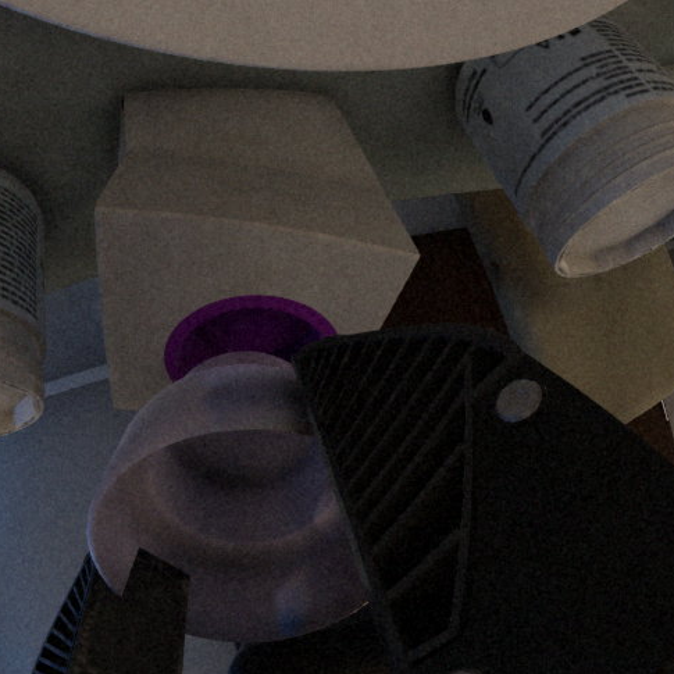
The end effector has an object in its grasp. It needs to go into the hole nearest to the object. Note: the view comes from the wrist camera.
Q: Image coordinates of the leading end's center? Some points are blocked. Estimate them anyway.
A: [244, 420]

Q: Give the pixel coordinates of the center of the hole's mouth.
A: [253, 363]

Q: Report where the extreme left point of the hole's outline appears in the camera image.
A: [179, 366]

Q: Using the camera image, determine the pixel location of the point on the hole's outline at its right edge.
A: [327, 360]

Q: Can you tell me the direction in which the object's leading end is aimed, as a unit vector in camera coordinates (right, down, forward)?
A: [-0.07, -0.43, 0.90]

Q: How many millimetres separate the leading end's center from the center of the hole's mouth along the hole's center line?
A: 19 mm

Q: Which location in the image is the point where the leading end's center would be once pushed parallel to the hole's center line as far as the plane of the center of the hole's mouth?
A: [243, 372]

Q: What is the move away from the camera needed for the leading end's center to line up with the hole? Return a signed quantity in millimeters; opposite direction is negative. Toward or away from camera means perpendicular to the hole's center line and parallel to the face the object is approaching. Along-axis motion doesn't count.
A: -4

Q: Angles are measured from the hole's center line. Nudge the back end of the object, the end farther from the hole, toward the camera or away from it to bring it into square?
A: Away from it

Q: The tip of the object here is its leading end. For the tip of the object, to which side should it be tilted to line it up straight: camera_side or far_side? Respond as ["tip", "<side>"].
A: ["tip", "camera_side"]

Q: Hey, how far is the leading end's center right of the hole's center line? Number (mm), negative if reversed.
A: -3
